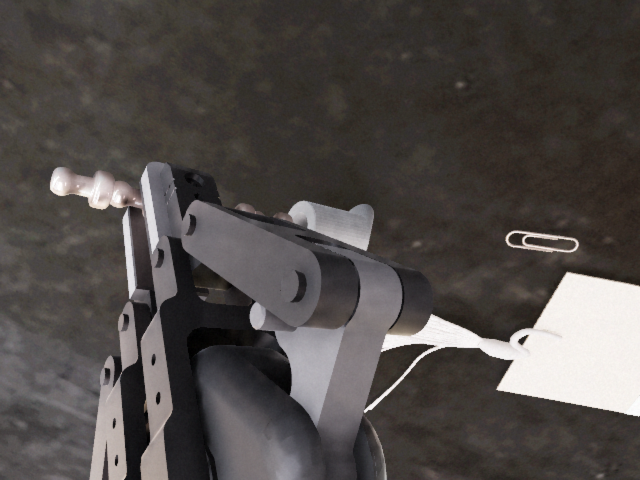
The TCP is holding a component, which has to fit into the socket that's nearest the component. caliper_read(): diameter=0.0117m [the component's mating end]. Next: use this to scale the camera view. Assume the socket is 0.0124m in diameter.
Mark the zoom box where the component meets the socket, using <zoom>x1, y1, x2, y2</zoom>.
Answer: <zoom>250, 190, 350, 290</zoom>
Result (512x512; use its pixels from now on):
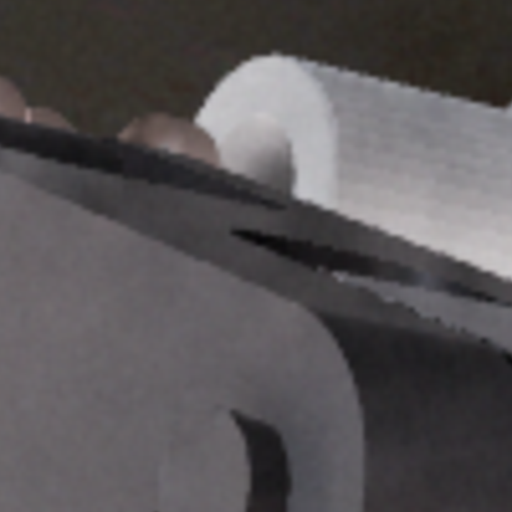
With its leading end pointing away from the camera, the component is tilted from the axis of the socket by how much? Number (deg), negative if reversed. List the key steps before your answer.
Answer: If it were straight, the component would be seen about 58° from end-on
It's seen about 59° from end-on
Its rear end leans 59 - 58 = 1° further from the camera, so its leading end points nearer to the camera
So: -1
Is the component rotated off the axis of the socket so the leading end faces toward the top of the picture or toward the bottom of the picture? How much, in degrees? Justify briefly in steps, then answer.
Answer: Leading end at (189, 200)
10 mm back along its center line: (73, 174)
If it were straight, that would be at (74, 177)
The difference has a component of 2.0 px toward the top of the picture
At about 13.78 px/mm, that's 2.0 / 13.78 = 0.1 mm
Its rear end leans asin(0.1 / 10) = 1° that way, so its leading end points toward the bottom of the picture
So: down, 1°
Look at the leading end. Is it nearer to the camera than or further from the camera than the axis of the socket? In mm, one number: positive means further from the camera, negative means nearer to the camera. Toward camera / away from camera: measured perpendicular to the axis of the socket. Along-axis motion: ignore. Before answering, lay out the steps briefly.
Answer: Leading end at (189, 200), socket at (247, 194)
Gap along the axis ≈ 5.7 mm
Pushed straight in, it lands at (251, 213)
Its miss has a component of 7.9 px nearer to the camera
Scale that way ≈ 7.19 px/mm
Offset = 7.9 / 7.19 = 1.1 mm
So: -1.1
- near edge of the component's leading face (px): (229, 208)
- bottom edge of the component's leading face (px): (172, 276)
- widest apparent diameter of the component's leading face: 153 px
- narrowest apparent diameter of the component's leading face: 79 px
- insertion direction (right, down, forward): [0.80, 0.16, 0.58]
